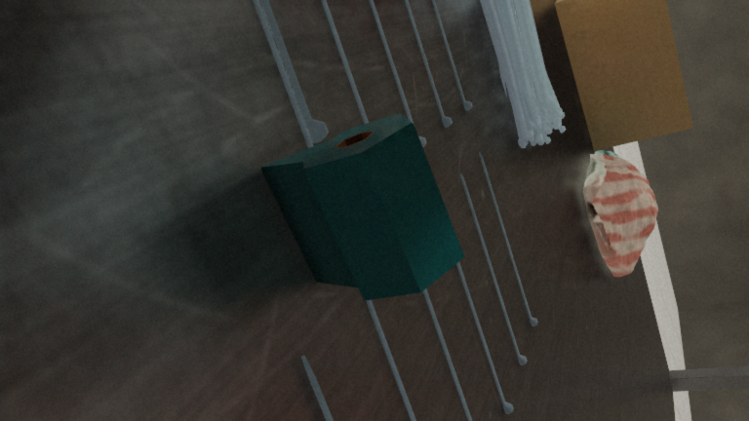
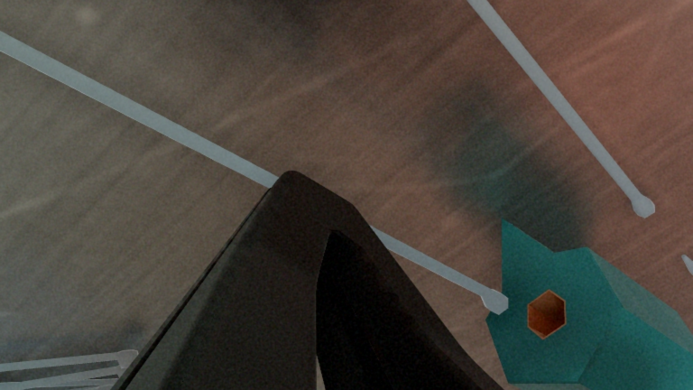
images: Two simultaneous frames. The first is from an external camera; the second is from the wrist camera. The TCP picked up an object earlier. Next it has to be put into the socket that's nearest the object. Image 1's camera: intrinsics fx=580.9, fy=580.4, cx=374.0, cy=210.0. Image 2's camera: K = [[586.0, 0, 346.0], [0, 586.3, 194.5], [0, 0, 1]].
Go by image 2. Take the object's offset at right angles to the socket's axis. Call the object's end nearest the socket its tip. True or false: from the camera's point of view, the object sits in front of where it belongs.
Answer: False
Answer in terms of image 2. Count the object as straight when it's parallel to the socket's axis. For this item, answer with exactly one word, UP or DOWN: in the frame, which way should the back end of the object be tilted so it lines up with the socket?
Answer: UP
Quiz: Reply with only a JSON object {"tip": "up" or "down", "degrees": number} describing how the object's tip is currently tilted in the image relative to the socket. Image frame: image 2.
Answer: {"tip": "up", "degrees": 1.8}
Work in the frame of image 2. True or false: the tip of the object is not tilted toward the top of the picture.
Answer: False
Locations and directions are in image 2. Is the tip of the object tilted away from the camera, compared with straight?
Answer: Yes
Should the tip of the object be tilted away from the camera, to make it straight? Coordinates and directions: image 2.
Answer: No
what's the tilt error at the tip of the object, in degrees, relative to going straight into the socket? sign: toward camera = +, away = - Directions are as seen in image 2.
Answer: -3.8°
